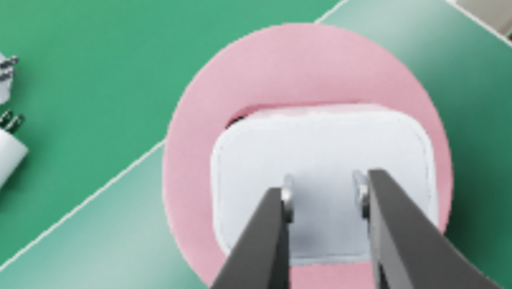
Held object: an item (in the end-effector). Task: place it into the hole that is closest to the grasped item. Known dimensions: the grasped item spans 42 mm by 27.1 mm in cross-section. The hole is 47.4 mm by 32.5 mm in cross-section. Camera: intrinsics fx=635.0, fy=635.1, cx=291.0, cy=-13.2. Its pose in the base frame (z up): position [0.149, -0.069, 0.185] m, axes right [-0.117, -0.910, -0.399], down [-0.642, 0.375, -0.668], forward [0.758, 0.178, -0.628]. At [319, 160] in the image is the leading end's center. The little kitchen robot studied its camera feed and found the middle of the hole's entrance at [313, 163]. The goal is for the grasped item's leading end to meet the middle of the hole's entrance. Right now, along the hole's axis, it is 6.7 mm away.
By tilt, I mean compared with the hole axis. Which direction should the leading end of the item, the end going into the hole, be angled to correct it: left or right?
left
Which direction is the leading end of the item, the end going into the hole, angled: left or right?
right
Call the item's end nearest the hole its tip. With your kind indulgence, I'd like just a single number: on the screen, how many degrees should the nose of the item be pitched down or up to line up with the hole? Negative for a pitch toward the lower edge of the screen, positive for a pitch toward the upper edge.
-13°
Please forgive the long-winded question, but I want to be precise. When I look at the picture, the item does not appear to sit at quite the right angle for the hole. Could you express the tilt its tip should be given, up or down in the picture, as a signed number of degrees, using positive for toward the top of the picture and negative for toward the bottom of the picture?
-13°
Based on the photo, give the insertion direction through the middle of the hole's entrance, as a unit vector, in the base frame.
[0.49, 0.47, -0.74]
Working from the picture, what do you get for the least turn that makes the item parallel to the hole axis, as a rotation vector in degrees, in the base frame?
[11, 7, 12]
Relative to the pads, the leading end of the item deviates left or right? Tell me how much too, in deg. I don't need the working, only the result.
0 degrees
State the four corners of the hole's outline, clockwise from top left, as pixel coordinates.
[220, 106], [391, 98], [408, 222], [226, 238]
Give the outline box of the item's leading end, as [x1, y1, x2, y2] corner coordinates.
[236, 103, 404, 219]
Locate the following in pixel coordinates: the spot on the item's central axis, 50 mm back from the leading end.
[324, 196]
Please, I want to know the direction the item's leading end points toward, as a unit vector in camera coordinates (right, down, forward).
[0.03, 0.14, 0.99]
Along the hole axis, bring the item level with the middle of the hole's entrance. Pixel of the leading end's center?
[313, 163]
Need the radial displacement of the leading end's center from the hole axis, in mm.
0.2 mm
